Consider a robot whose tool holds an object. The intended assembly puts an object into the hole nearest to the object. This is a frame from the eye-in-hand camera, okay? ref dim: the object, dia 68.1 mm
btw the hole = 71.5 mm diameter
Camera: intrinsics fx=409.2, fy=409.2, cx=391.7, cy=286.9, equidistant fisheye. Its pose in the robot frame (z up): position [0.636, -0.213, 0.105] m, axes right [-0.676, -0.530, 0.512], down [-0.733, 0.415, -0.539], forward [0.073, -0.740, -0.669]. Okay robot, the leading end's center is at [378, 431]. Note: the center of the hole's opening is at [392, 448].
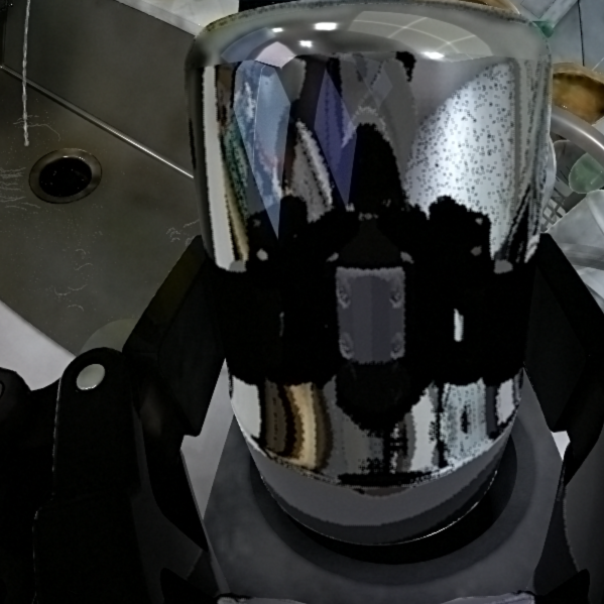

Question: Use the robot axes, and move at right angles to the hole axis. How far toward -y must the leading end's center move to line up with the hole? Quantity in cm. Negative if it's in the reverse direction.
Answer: +0.16
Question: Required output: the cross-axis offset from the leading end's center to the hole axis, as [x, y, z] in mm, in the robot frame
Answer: [-3.3, -1.6, 2.4]
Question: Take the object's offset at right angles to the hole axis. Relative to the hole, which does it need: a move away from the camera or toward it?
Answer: toward
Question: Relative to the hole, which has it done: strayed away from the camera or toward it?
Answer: away
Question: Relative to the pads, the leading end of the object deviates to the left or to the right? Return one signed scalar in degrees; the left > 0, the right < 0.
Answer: 0
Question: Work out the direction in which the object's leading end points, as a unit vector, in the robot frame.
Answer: [-0.57, -0.05, -0.82]
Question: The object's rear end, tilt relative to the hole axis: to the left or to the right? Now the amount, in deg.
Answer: 1° left
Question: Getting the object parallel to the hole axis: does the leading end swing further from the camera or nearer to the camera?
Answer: Nearer
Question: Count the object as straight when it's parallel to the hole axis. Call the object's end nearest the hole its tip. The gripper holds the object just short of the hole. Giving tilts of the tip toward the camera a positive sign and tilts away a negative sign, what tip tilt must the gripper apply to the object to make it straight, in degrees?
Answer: +3°
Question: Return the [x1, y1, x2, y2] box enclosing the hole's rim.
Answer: [267, 367, 517, 564]
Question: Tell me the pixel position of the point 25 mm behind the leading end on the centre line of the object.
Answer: [375, 366]
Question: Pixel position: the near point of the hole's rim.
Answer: [392, 564]
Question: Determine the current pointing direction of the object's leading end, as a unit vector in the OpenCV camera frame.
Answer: [0.00, 0.84, 0.54]
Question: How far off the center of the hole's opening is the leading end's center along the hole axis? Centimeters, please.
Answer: 0.69 cm
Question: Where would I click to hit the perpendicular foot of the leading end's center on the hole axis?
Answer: [393, 433]
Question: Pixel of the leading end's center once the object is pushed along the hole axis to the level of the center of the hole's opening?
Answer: [378, 446]
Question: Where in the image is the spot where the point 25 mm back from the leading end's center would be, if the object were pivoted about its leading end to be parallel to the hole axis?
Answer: [377, 362]
